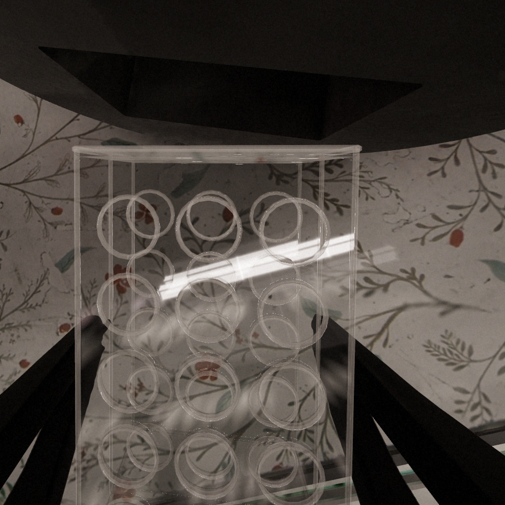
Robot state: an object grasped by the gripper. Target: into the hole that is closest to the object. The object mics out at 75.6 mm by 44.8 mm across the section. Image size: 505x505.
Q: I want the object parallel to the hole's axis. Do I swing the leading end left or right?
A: Right
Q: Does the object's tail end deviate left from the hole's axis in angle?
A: No
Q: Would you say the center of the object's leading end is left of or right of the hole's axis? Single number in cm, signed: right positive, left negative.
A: 0.07
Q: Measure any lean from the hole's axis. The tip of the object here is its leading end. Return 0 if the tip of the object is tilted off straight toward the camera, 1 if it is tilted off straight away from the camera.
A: 0
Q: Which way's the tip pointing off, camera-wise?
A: Toward the camera.
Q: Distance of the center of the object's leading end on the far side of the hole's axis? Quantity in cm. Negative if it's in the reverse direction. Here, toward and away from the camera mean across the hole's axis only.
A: 1.38
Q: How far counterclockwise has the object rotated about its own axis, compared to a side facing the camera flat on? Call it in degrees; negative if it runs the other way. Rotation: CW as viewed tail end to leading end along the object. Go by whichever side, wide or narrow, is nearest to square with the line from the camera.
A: 2
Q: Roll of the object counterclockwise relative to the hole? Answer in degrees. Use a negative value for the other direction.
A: -1
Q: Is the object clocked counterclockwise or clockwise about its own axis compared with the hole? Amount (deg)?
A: Clockwise, 1 degree
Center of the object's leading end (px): [212, 152]
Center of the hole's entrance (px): [216, 106]
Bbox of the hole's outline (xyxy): [35, 45, 426, 140]
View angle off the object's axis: 85 degrees
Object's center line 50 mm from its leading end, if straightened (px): [190, 295]
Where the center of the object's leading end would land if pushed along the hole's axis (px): [216, 120]
